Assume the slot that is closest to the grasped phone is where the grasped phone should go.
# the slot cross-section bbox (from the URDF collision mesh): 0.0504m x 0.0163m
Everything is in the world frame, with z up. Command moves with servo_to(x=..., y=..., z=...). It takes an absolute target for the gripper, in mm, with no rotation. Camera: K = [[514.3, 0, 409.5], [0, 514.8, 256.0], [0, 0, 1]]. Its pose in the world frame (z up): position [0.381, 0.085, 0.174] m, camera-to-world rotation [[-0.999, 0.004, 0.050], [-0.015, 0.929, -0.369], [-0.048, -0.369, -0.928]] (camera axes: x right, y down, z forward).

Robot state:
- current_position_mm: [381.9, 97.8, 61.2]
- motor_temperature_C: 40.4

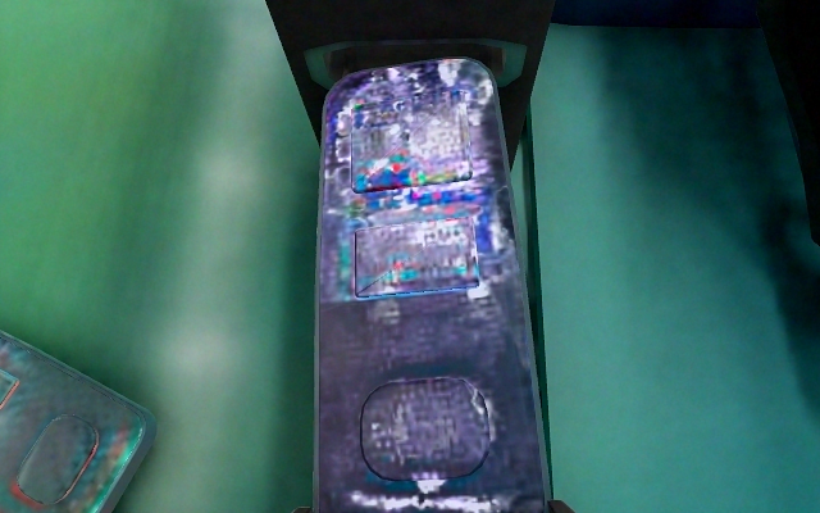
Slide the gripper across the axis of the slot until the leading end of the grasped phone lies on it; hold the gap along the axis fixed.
servo_to(x=380.1, y=97.8, z=60.9)

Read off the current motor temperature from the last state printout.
40.4 C
